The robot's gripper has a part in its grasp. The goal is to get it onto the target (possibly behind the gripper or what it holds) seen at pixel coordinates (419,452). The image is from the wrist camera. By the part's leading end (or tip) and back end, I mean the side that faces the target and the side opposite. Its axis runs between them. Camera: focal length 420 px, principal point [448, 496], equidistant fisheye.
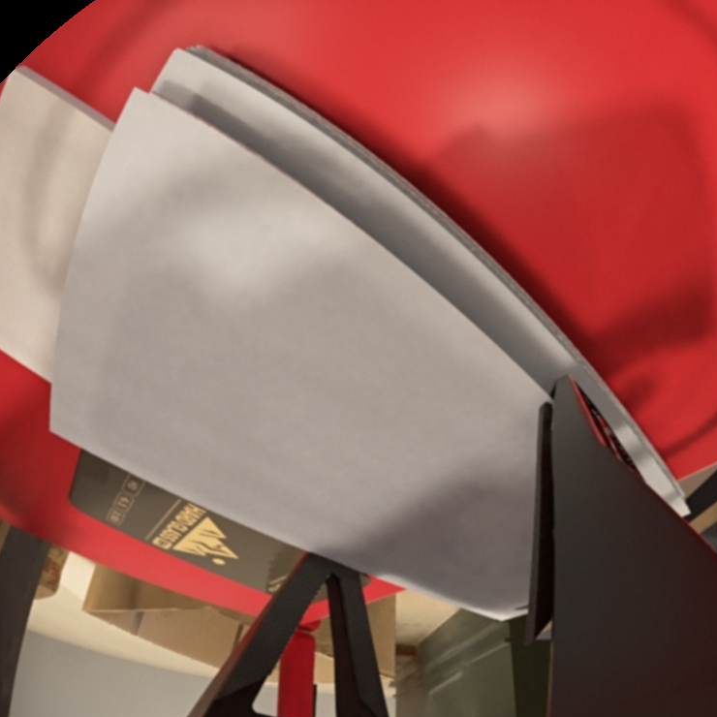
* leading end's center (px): [421, 505]
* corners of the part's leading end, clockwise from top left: [153, 90], [684, 556], [501, 619], [55, 427]
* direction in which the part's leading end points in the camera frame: [-0.02, -0.83, 0.56]
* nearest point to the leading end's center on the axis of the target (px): [419, 484]
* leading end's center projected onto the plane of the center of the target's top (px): [422, 473]

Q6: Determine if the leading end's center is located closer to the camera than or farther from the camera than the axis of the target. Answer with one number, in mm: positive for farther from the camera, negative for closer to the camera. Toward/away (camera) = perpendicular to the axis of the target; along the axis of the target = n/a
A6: 8.5

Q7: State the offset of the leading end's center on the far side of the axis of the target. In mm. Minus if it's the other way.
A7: 8.5

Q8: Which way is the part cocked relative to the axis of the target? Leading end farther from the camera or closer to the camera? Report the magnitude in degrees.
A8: 0°

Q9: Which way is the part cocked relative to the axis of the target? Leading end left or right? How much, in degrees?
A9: 1° right

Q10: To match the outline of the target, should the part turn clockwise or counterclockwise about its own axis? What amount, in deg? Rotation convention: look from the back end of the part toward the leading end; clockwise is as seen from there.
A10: 1° counterclockwise
